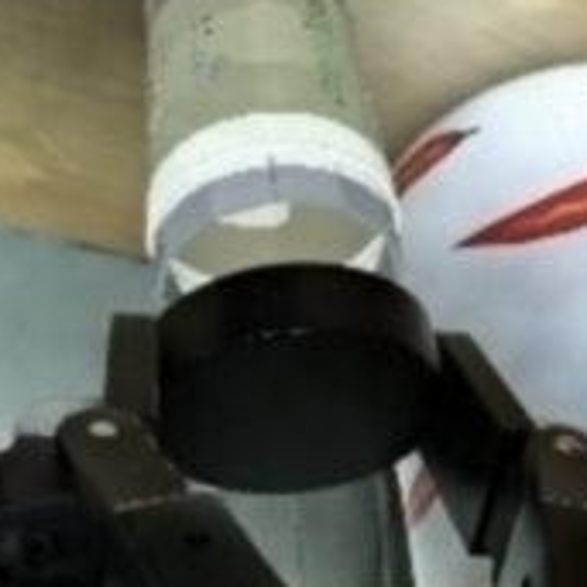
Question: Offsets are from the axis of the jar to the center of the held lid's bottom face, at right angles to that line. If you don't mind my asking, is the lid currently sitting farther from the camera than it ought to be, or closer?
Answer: farther
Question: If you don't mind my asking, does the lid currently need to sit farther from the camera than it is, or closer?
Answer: closer
